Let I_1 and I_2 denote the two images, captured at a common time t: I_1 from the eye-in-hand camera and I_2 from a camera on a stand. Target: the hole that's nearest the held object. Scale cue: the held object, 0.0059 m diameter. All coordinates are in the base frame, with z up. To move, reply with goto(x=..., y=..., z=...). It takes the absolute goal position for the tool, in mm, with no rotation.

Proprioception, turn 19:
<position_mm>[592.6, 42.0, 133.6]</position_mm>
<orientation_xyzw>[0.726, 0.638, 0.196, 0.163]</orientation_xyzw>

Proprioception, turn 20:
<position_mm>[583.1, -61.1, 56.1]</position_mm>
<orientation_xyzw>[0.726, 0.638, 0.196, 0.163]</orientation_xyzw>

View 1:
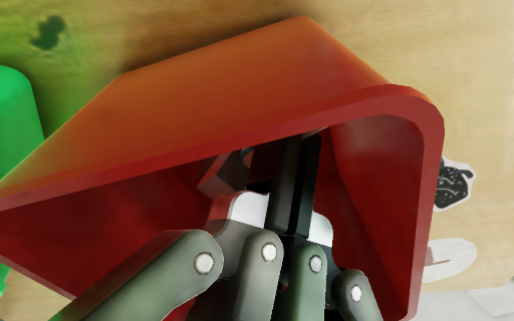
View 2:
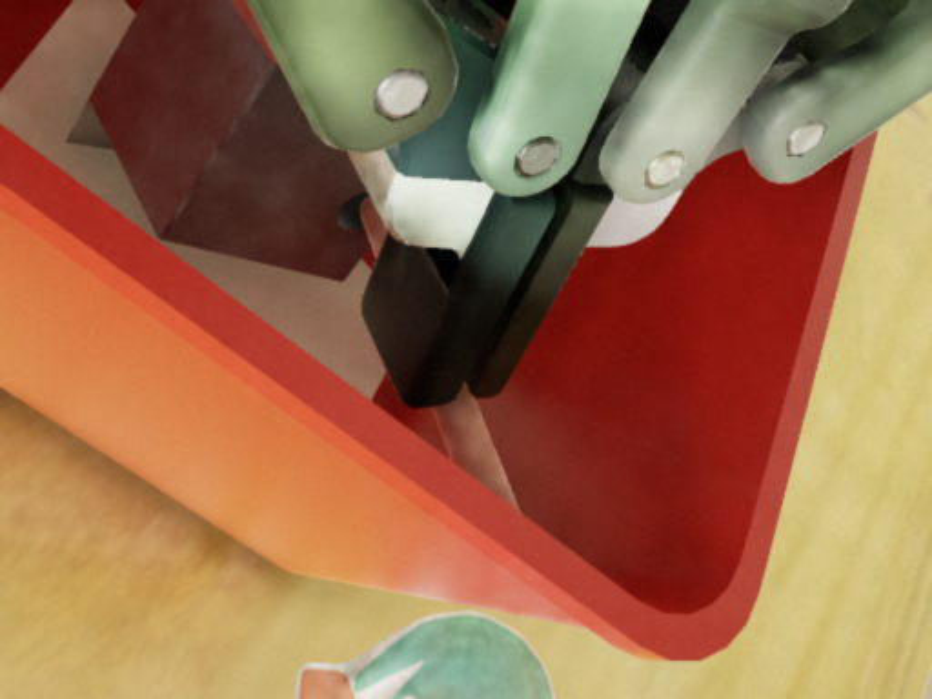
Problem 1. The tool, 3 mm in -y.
goto(x=583.1, y=-64.1, z=56.1)
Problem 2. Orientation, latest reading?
[0.726, 0.638, 0.196, 0.163]
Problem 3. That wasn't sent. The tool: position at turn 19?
[592.6, 42.0, 133.6]
